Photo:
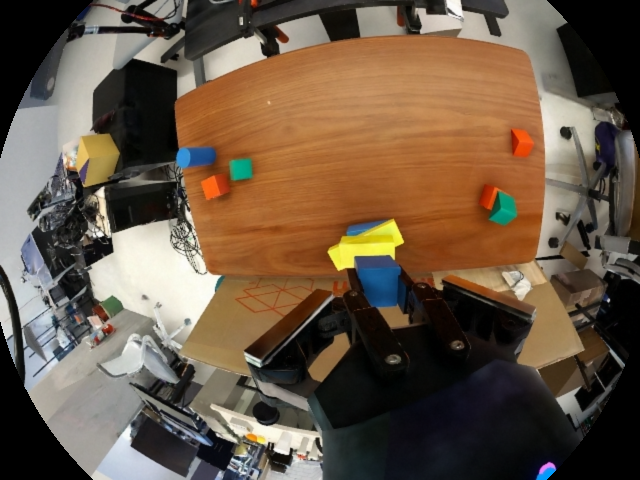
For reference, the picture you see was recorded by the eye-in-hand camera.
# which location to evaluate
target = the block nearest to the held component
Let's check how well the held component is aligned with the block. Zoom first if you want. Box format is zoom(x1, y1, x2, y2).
zoom(300, 190, 430, 320)
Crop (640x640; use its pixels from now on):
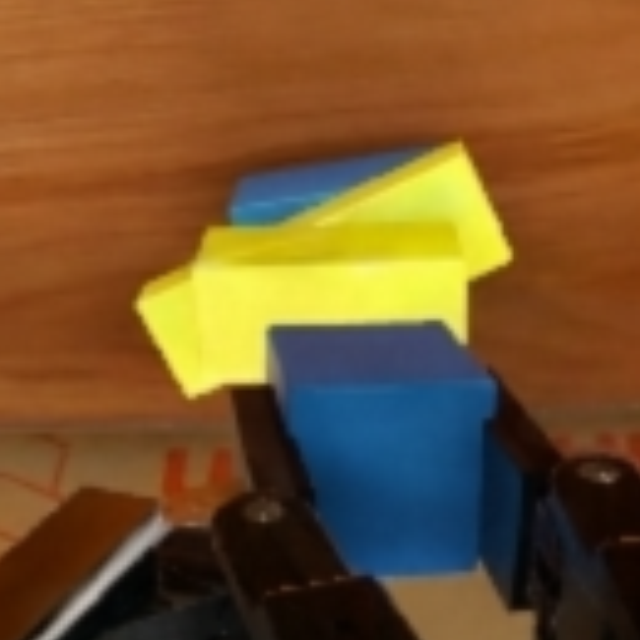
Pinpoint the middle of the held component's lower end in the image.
(352, 409)
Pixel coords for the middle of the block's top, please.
(330, 325)
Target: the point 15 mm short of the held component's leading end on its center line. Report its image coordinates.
(370, 447)
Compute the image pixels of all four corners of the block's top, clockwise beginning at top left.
(189, 267), (467, 259), (465, 380), (199, 384)
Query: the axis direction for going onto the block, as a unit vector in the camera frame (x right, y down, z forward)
[0.22, -0.34, 0.92]
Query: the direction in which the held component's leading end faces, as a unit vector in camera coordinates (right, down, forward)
[0.03, -0.24, 0.97]
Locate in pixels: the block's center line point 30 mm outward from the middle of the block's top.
(326, 387)
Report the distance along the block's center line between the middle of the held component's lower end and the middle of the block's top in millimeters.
Hard to tell from this far: about 45 to 71 mm. A closer look would help.
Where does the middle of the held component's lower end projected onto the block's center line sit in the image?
(318, 481)
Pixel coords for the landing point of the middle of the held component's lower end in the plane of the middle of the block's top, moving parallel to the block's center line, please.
(355, 266)
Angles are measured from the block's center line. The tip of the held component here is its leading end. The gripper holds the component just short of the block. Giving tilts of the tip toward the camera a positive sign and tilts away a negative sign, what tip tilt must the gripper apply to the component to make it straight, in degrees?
+6°
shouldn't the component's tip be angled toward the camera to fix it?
yes
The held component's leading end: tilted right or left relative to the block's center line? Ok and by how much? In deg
11° left
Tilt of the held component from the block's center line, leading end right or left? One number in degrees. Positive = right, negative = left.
-11
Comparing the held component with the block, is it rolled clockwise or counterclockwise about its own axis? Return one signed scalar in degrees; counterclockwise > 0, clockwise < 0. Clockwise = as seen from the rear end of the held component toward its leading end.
-4
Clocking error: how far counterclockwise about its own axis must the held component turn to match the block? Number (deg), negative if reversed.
4
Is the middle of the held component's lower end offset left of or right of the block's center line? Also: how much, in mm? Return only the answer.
4.8 mm right
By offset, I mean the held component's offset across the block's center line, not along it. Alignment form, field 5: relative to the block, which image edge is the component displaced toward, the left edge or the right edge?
Right edge
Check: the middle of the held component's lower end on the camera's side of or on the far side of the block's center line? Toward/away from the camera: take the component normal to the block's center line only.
Camera's side
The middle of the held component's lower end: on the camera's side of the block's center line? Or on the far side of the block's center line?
Camera's side
